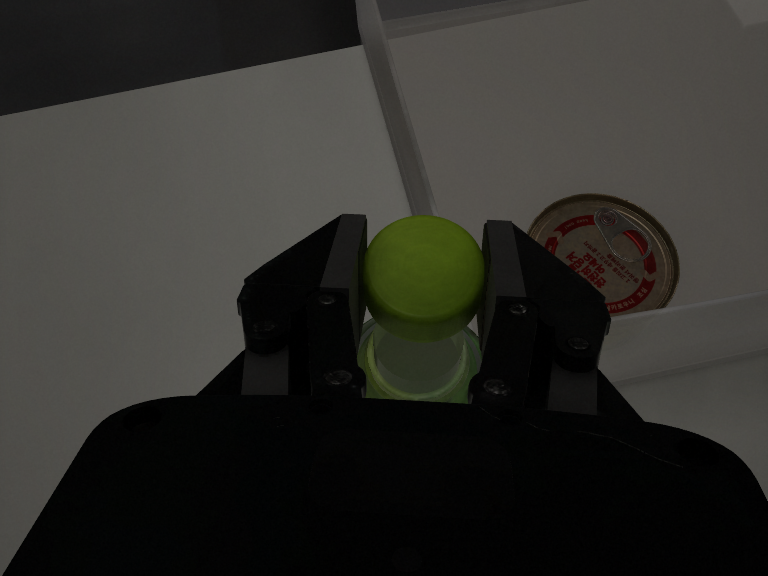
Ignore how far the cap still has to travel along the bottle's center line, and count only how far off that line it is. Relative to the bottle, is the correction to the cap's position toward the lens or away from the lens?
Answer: Toward the lens
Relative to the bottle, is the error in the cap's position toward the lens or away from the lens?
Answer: Away from the lens
